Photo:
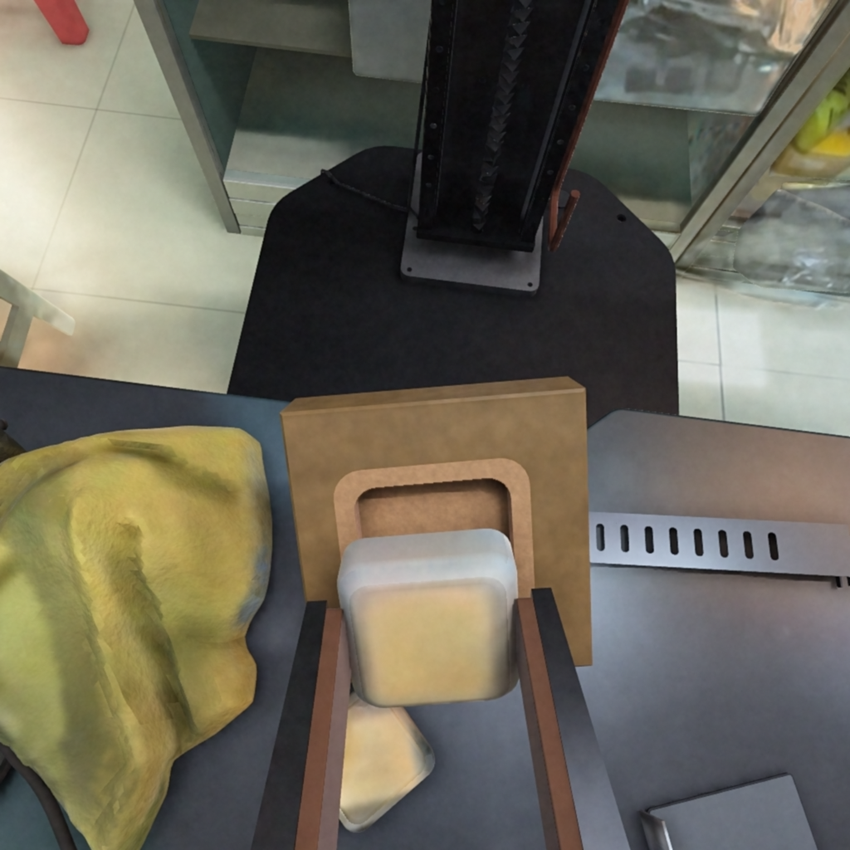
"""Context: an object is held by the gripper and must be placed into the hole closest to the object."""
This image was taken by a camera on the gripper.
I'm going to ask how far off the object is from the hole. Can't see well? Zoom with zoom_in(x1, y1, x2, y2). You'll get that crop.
zoom_in(250, 450, 610, 810)
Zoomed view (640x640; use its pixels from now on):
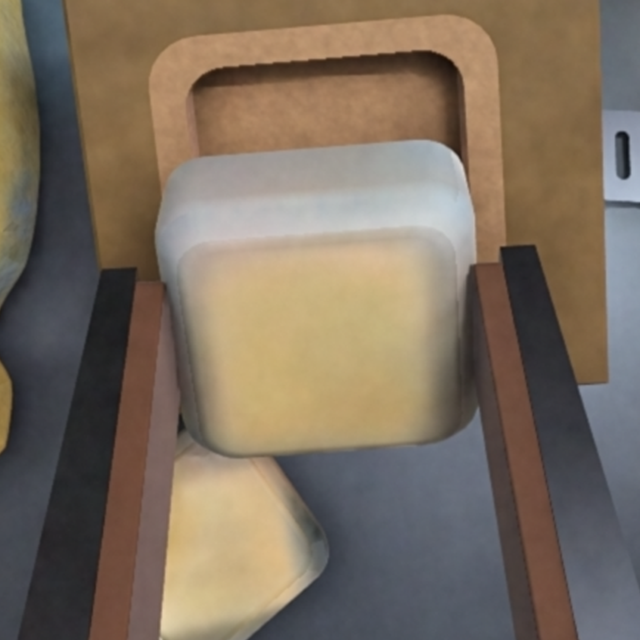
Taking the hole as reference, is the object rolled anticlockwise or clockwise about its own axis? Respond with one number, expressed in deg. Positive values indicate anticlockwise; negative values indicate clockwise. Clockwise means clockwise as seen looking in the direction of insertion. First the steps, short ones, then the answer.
Across its leading end, its midline runs from (178, 279) to (466, 259)
Matched to the hole, that would run from (178, 279) to (466, 259)
So it's rolled about 0°
Final answer: 0
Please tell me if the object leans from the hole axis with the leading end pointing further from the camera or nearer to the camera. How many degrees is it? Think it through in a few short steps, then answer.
If it were straight, the object would be seen about 29° from end-on
It's seen about 37° from end-on
Its tail end leans 37 - 29 = 8° further from the camera, so its leading end points nearer to the camera
Final answer: Nearer, 8°
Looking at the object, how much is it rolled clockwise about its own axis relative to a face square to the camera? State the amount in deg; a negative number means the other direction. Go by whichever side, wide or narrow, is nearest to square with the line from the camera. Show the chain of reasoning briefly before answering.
Across its leading end, its midline runs from (178, 279) to (466, 259)
Square to the camera, that would run from (177, 272) to (466, 266)
So it's rolled about 3° anticlockwise
Final answer: -3
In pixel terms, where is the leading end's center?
(321, 269)
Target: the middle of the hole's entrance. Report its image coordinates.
(332, 189)
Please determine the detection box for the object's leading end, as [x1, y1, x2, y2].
[159, 132, 470, 393]
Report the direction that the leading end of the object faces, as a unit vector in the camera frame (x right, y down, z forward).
[0.00, -0.36, 0.93]
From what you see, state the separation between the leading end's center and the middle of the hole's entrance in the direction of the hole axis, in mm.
21.8 mm
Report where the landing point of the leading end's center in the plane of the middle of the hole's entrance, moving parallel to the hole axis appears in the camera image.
(320, 189)
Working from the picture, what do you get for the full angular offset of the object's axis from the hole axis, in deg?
8°
